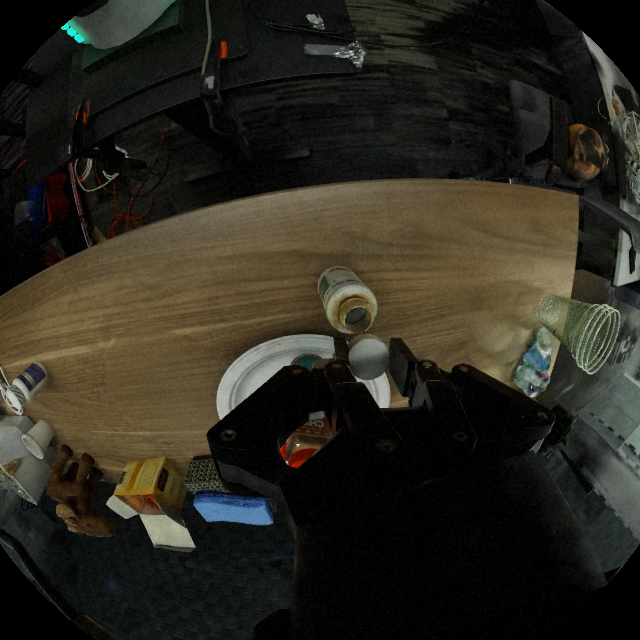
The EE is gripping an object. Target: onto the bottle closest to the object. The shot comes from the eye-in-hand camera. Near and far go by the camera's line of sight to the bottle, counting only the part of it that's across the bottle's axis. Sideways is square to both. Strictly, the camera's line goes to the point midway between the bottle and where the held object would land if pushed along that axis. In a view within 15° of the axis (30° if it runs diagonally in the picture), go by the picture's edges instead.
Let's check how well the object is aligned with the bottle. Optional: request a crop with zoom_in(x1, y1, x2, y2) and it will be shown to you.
zoom_in(310, 280, 430, 400)
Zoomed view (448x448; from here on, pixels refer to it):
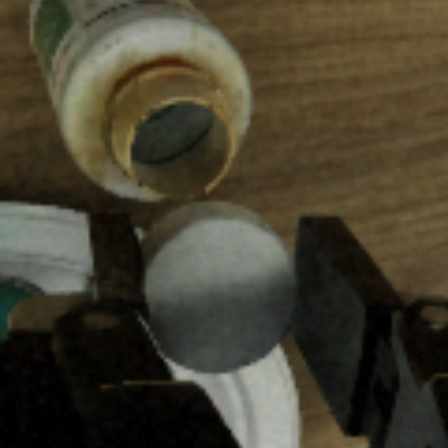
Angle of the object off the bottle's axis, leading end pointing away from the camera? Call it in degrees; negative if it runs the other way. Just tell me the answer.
15
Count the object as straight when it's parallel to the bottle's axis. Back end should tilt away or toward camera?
away
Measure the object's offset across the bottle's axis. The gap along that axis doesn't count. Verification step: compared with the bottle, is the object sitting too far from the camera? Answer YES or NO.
YES
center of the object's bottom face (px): x=207, y=279
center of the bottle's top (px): x=181, y=150
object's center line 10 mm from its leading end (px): x=220, y=296
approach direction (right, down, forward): [-0.10, -0.39, 0.91]
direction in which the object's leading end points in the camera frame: [-0.03, -0.15, 0.99]
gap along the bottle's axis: 31.7 mm
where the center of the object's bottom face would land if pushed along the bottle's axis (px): x=167, y=198
